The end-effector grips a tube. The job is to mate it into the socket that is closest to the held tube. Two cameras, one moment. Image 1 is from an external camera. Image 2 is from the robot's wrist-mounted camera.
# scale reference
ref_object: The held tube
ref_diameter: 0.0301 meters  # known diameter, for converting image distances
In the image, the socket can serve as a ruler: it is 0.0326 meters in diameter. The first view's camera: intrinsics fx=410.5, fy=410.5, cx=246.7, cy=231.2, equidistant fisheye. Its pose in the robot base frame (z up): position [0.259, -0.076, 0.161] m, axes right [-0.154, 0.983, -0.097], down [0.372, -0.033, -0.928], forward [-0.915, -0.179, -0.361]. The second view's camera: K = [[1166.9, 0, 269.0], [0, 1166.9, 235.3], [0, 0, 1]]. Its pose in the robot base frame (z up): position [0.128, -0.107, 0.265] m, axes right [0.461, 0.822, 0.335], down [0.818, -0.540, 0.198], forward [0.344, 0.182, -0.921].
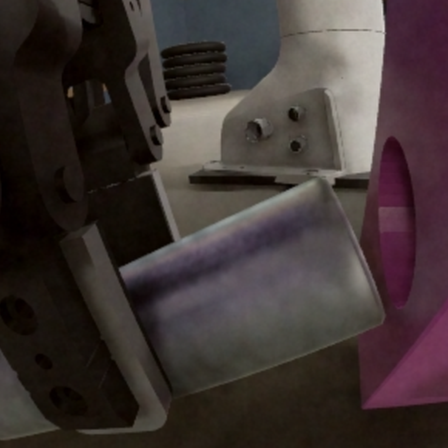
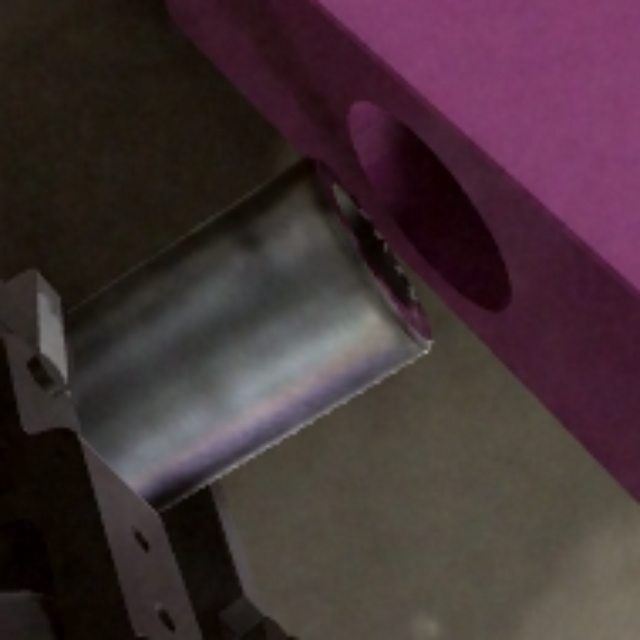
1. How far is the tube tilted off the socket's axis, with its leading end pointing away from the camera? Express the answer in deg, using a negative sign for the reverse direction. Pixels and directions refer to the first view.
-3
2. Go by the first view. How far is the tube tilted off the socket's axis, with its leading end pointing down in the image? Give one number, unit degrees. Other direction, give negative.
-21
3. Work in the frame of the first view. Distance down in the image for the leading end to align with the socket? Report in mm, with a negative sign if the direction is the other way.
-4
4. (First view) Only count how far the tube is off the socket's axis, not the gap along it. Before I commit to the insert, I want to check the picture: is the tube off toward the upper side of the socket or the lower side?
It's off toward the lower side in the picture.
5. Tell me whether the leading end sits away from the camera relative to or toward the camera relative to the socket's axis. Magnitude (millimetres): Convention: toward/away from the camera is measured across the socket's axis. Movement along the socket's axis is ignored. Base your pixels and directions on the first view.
0 mm
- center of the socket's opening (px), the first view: (393, 222)
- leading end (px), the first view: (356, 247)
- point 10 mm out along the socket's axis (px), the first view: (342, 225)
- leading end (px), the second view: (374, 248)
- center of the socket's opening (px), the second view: (426, 208)
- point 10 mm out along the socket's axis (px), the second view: (364, 252)
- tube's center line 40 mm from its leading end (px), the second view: (130, 401)
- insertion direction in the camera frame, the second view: [0.80, -0.57, 0.17]
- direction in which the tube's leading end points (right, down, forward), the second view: [0.83, -0.53, -0.20]
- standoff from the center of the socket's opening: 8 mm
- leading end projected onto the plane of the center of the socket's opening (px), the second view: (419, 215)
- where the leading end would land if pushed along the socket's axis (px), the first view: (395, 245)
